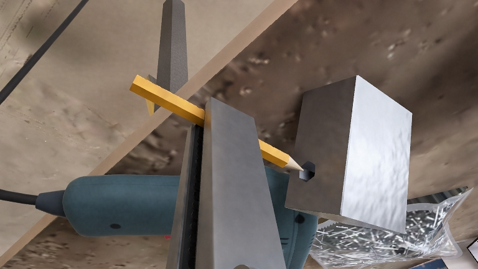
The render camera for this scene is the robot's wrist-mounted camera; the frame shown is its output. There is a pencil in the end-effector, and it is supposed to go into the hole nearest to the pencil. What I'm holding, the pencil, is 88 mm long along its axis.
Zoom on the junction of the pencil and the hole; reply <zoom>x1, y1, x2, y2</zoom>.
<zoom>240, 120, 340, 220</zoom>
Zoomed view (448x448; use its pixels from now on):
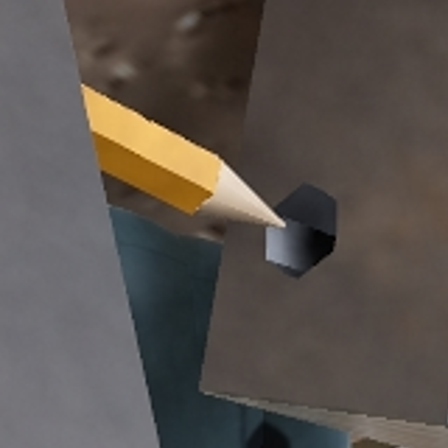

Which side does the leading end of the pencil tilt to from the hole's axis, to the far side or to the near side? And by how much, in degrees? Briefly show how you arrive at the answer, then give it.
If it were straight, the pencil would be seen about 46° from end-on
It's seen about 55° from end-on
Its tail end leans 55 - 46 = 9° to the far side, so its leading end points to the near side
Final answer: near side, 9°

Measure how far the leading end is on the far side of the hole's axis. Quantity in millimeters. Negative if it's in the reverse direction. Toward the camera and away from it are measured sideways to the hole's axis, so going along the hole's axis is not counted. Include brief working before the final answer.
Leading end at (283,226), hole at (300,230)
Gap along the axis ≈ 4.2 mm
Pushed straight in, it lands at (309,235)
Its miss has a component of 10.2 px to the near side
Scale that way ≈ 6.48 px/mm
Offset = 10.2 / 6.48 = 1.6 mm
Final answer: -1.6
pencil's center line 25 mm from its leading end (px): (101,131)
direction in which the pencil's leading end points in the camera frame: [0.83, 0.43, 0.35]
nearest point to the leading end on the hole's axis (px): (274,220)
